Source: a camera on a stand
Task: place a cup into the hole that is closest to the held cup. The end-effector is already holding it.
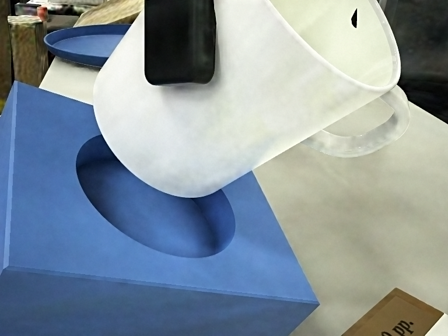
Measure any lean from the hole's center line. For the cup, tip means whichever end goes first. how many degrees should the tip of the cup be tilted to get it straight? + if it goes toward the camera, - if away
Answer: +17°

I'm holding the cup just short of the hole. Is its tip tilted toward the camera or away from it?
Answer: Away from the camera.

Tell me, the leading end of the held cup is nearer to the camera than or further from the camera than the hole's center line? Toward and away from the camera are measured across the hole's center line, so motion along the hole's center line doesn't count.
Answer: Further

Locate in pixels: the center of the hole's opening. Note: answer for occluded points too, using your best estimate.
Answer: (161, 189)

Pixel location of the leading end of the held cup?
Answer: (169, 123)

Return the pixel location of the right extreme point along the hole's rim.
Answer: (234, 233)

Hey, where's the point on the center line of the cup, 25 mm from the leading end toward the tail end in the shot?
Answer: (207, 88)

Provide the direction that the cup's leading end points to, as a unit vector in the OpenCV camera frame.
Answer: [-0.62, 0.44, 0.65]

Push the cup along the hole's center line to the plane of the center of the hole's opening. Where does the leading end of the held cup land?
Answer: (146, 162)
